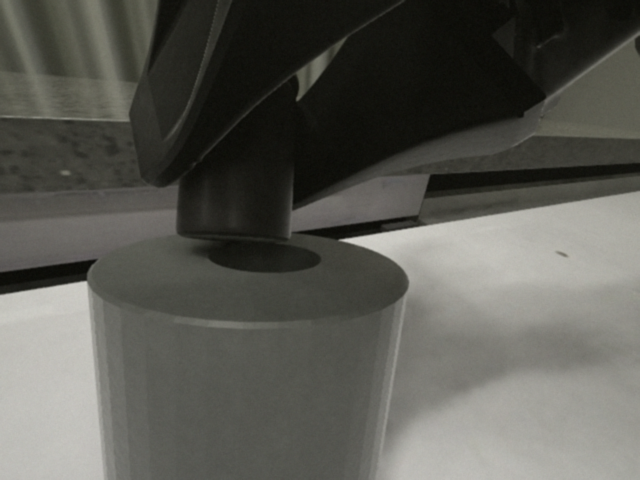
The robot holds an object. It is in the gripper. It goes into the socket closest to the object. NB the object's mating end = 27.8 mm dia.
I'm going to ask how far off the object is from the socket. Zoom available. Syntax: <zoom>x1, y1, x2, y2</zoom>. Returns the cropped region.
<zoom>90, 0, 430, 340</zoom>
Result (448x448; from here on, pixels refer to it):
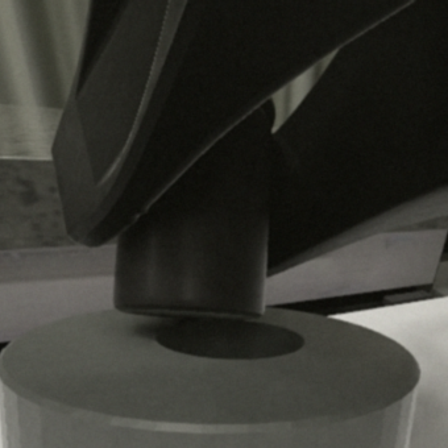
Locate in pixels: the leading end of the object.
[192, 315]
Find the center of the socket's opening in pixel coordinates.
[233, 335]
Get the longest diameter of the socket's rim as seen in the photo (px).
149 px
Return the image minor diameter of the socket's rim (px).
39 px
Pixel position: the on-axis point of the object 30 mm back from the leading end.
[201, 167]
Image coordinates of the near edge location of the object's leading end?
[188, 310]
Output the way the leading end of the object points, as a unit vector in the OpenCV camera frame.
[-0.04, 1.00, -0.07]
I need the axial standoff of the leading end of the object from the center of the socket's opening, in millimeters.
3.4 mm
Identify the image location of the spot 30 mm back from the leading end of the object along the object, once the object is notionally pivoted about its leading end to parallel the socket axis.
[196, 151]
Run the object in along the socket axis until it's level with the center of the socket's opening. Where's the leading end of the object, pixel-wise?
[192, 332]
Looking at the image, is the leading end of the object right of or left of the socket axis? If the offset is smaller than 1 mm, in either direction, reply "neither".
left
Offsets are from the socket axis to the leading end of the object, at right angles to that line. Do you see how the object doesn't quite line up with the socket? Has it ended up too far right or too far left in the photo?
It's ended up too far left.
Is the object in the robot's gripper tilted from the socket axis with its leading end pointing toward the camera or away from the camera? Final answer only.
toward
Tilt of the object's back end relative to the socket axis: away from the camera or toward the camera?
away
